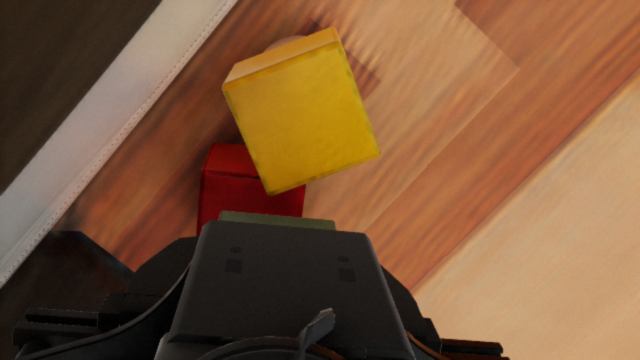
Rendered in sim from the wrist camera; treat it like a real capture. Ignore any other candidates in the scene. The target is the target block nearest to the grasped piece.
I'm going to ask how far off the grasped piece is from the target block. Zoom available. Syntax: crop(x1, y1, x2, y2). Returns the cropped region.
crop(110, 80, 390, 360)
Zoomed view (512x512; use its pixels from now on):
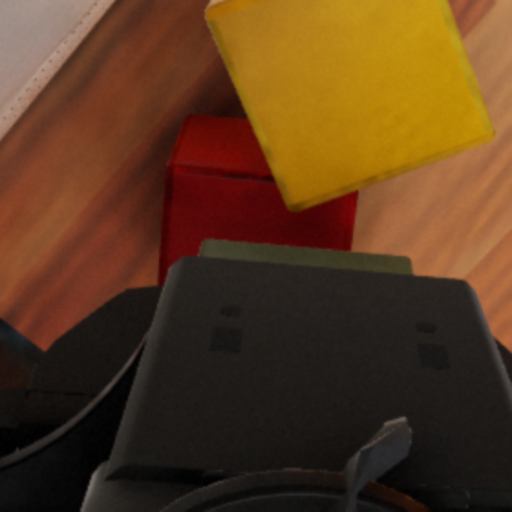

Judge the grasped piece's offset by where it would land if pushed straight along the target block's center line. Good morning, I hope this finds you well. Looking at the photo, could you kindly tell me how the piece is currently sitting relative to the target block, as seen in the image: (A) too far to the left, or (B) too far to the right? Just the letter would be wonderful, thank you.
B

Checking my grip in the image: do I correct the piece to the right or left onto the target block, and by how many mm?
Left, 7.7 mm

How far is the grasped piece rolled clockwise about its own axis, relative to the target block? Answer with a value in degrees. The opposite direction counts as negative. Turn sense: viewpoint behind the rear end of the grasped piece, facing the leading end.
0

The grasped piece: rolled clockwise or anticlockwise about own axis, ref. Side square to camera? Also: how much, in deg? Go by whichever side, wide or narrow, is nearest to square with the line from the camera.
clockwise, 3°

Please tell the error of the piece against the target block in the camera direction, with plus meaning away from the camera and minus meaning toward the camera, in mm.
+1.9 mm

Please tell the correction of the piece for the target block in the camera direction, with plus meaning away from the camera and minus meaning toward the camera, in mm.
-1.9 mm

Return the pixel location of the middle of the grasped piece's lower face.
[298, 341]

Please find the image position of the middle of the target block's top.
[254, 262]

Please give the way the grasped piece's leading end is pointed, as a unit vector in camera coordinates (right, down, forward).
[-0.04, -0.33, 0.94]

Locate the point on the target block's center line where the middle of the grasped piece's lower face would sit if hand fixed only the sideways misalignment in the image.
[245, 323]

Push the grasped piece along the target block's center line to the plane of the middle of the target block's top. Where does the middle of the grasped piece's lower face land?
[302, 278]

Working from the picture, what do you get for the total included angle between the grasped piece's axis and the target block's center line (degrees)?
0°
